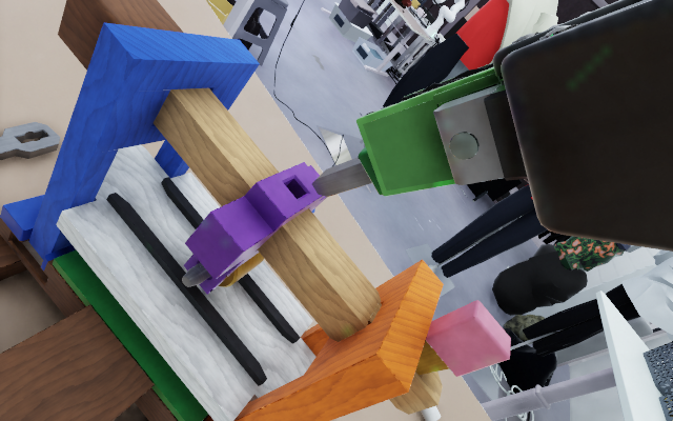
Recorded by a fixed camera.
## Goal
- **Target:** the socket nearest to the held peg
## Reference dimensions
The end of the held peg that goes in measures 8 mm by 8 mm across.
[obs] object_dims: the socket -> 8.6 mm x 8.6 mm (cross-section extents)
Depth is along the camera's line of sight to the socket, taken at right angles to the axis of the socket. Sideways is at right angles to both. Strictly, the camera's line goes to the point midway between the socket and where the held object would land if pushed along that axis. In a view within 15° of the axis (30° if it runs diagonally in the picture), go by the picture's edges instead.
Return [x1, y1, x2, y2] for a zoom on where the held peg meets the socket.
[250, 80, 420, 250]
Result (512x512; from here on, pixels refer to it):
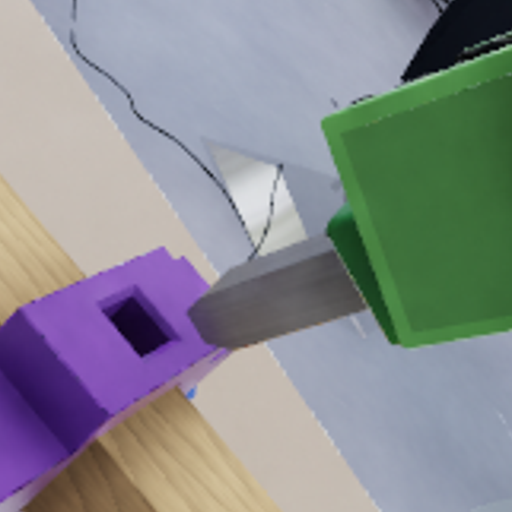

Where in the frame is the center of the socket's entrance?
(140, 322)

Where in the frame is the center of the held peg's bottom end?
(204, 318)

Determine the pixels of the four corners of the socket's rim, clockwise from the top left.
(99, 305), (136, 288), (178, 338), (144, 358)

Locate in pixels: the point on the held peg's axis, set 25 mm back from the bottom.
(358, 265)

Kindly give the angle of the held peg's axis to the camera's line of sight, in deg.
47°

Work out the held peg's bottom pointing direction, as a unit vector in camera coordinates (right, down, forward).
[-0.73, 0.19, 0.66]

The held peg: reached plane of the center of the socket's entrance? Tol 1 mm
no

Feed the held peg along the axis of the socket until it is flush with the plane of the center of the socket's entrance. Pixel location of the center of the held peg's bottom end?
(150, 369)

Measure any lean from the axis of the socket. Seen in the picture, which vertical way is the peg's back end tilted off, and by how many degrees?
Down, 17°

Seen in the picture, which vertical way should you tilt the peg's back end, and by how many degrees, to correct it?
Up, 17°

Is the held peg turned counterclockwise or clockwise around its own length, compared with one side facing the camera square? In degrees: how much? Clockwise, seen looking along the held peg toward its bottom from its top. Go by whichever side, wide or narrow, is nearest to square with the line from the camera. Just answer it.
counterclockwise, 19°

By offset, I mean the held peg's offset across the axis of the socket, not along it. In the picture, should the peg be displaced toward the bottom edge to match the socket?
No

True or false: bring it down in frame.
False

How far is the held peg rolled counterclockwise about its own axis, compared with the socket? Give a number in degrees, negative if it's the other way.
11

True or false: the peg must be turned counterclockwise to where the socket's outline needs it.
False

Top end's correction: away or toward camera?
away

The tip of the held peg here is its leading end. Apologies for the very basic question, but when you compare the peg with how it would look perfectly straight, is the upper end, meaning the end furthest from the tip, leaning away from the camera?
No

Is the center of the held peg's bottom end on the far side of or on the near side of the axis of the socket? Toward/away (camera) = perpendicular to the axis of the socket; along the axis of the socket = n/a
near side

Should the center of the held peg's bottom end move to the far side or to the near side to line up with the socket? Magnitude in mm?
far side, 6.1 mm
